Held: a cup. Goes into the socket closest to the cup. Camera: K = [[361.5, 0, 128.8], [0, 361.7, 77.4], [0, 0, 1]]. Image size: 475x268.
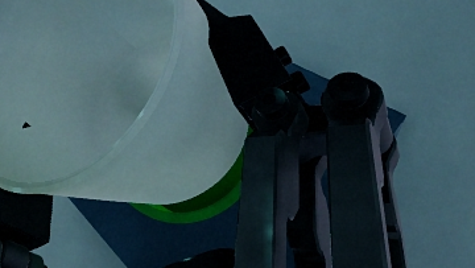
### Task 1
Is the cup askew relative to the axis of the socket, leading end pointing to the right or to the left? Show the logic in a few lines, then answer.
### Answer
Leading end at (165,115)
50 mm back along its center line: (103,77)
If it were straight, that would be at (108,70)
The difference has a component of 5.6 px to the left
At about 2.59 px/mm, that's 5.6 / 2.59 = 2.2 mm
Its tail end leans asin(2.2 / 50) = 3° that way, so its leading end points to the right
So: Right
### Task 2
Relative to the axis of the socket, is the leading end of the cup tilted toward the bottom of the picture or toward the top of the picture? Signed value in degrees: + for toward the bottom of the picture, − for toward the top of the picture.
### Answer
-2
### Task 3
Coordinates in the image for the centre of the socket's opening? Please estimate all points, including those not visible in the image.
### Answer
(177,132)
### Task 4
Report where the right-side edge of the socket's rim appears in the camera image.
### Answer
(254,121)
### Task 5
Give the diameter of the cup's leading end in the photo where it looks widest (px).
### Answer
167
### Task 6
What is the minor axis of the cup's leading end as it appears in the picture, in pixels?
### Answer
147
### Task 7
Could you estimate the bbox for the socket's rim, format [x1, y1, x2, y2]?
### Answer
[112, 64, 255, 212]
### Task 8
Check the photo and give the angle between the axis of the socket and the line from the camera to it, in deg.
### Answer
26
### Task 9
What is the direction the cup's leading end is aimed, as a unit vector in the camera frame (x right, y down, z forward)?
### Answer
[0.51, 0.35, 0.79]
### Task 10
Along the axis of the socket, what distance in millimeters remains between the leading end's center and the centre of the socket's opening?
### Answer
31.2 mm
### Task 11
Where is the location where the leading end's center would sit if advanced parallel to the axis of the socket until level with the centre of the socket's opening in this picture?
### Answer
(188,134)
